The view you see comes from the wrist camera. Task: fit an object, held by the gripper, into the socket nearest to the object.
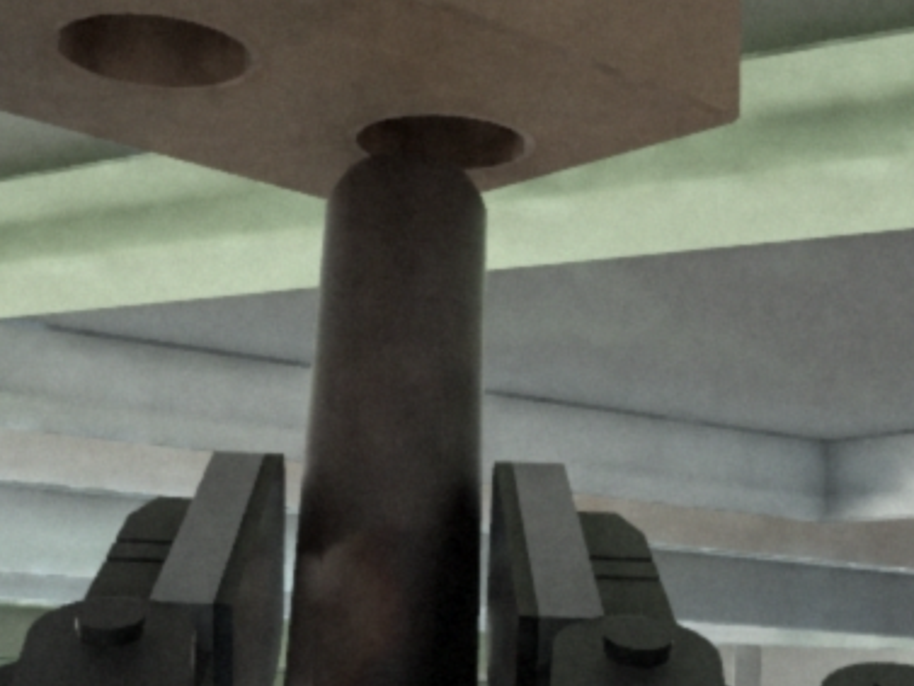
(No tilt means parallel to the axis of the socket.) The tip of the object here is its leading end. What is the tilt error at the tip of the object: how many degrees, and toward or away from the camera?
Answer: 15° away from the camera
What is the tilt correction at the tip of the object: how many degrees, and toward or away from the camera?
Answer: 15° toward the camera
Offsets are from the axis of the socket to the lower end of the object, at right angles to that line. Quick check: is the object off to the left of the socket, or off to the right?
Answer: It's off to the left.
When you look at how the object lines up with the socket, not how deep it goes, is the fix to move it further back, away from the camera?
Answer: No
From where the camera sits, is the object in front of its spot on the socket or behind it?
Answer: behind
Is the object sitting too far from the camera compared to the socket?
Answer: Yes
